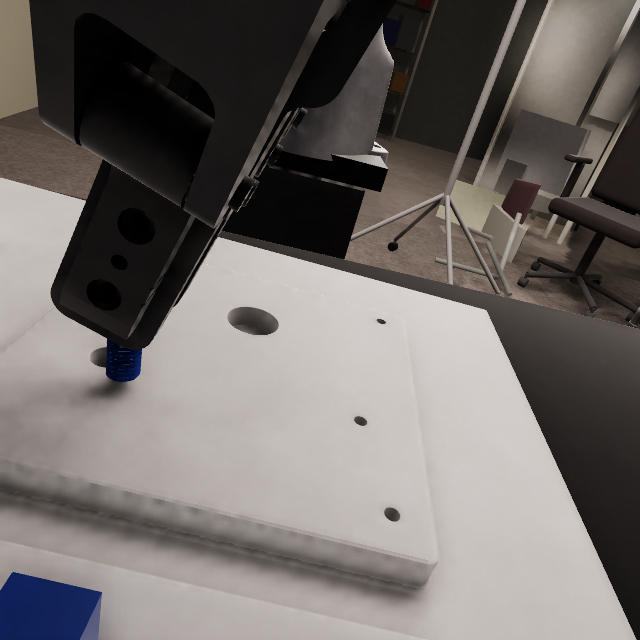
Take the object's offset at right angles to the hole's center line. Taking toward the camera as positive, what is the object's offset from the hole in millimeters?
11.0 mm
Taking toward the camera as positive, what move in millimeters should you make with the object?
-11.0 mm
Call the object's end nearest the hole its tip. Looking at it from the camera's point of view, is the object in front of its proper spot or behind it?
front
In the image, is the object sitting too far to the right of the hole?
Yes
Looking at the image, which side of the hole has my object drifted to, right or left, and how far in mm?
Right, 3.9 mm
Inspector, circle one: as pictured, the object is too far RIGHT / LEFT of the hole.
Right
